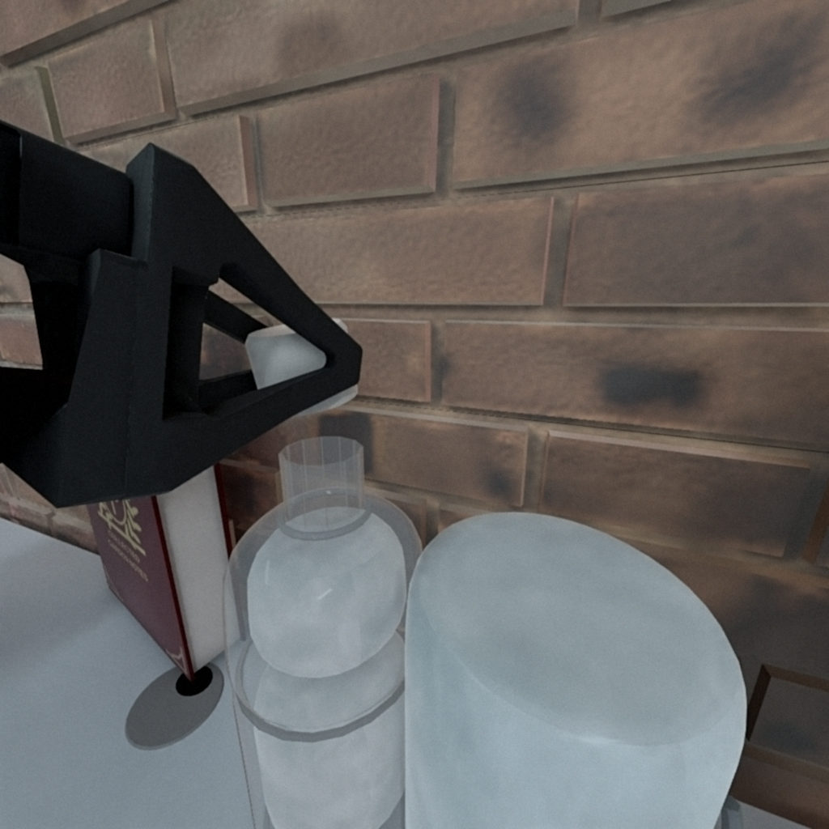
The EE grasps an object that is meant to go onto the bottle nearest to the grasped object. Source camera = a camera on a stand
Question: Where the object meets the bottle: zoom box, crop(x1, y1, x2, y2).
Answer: crop(210, 300, 410, 500)
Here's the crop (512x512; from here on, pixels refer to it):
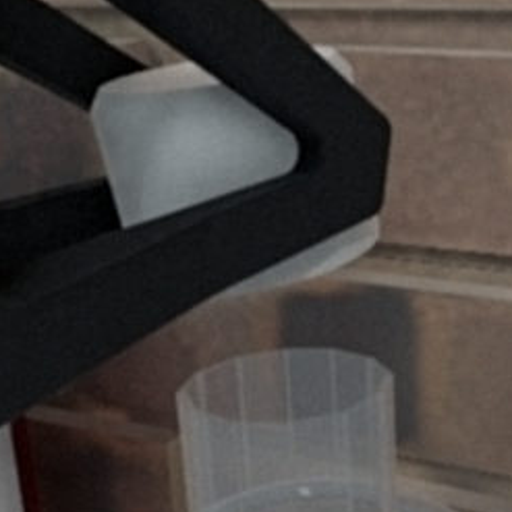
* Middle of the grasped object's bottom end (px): [262, 251]
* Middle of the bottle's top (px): [287, 383]
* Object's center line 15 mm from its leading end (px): [240, 161]
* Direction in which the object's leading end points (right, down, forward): [0.12, 0.91, 0.39]
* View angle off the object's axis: 72°
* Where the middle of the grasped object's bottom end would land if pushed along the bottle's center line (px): [270, 359]
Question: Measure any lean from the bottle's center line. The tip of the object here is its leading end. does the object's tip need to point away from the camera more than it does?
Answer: no
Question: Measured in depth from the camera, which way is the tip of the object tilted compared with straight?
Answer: Away from the camera
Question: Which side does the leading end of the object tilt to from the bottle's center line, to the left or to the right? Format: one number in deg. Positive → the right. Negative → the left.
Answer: 9
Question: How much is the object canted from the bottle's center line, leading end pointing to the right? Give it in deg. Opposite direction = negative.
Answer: 9
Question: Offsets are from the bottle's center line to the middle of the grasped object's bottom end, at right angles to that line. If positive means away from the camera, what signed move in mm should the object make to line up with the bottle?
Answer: -11 mm
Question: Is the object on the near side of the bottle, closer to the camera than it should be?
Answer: No
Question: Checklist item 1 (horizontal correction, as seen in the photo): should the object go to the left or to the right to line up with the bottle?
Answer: Right
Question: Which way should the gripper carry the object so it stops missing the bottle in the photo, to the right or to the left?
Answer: It should carry it to the right.
